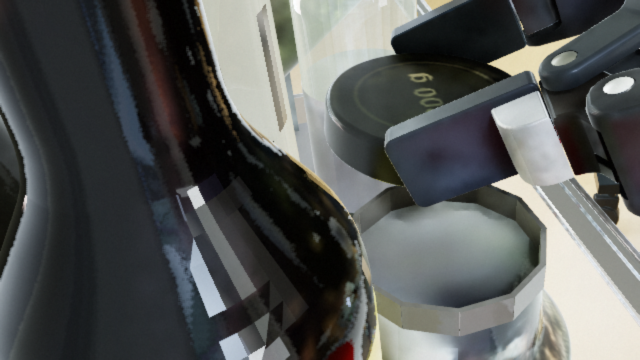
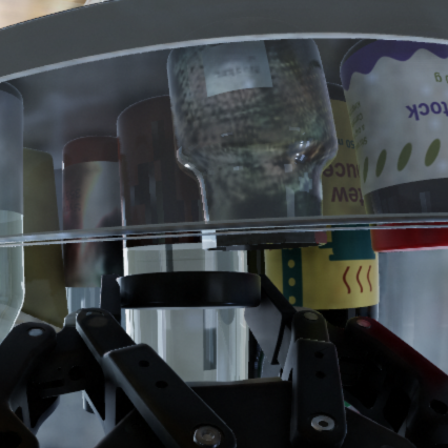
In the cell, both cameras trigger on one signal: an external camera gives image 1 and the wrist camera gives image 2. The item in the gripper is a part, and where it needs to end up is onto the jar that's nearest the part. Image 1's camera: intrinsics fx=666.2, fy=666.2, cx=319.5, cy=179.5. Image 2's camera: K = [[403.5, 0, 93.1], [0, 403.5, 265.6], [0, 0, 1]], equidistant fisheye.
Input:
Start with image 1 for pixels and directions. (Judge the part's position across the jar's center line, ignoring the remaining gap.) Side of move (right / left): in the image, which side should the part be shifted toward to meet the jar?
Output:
Right
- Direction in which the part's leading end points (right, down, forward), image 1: [0.01, 0.82, 0.58]
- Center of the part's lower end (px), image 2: (187, 278)
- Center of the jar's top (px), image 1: (443, 235)
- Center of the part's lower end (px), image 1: (425, 131)
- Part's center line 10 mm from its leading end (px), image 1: (428, 100)
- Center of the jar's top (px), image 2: (264, 247)
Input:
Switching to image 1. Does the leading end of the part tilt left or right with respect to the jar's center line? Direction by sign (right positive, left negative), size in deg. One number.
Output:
-6
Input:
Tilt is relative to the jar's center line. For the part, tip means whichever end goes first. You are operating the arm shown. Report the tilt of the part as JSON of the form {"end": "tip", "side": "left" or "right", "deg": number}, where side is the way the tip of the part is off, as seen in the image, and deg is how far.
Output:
{"end": "tip", "side": "left", "deg": 6}
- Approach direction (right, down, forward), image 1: [0.12, 0.80, 0.58]
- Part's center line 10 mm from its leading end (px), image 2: (188, 303)
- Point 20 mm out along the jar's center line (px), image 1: (442, 173)
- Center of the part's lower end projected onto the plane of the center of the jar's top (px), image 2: (186, 249)
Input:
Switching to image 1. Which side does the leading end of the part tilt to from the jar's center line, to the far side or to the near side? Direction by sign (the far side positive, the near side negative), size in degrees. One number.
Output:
-2
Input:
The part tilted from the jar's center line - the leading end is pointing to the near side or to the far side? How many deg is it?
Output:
2° to the near side
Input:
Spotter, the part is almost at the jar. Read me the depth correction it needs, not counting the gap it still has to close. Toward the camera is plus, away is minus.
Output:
+32 mm
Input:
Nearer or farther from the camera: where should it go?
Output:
nearer
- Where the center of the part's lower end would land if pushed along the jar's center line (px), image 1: (427, 164)
